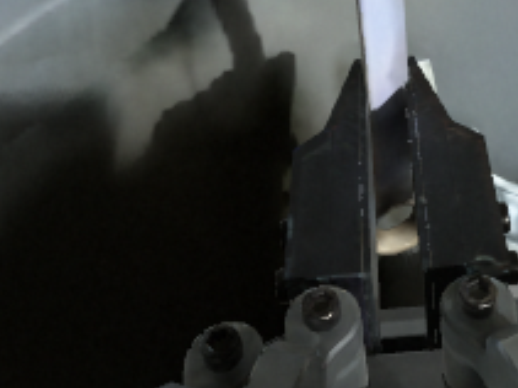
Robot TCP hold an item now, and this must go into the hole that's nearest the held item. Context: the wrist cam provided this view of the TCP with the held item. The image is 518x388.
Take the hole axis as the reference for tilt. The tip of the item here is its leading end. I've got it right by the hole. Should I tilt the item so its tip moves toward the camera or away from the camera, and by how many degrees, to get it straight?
Tip toward the camera, 9°
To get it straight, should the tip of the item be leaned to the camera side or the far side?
Lean it 9° to the camera side.
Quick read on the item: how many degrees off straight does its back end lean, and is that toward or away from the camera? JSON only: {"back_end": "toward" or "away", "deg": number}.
{"back_end": "toward", "deg": 9}
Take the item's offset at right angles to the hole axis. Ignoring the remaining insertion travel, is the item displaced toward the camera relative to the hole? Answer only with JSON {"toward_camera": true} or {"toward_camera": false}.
{"toward_camera": false}
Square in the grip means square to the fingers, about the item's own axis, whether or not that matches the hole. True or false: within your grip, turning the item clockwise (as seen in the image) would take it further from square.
False
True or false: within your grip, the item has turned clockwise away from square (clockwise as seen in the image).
False
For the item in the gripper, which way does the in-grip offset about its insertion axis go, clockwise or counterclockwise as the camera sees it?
counterclockwise
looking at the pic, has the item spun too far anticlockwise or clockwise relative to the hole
anticlockwise
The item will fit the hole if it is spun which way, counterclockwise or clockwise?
clockwise
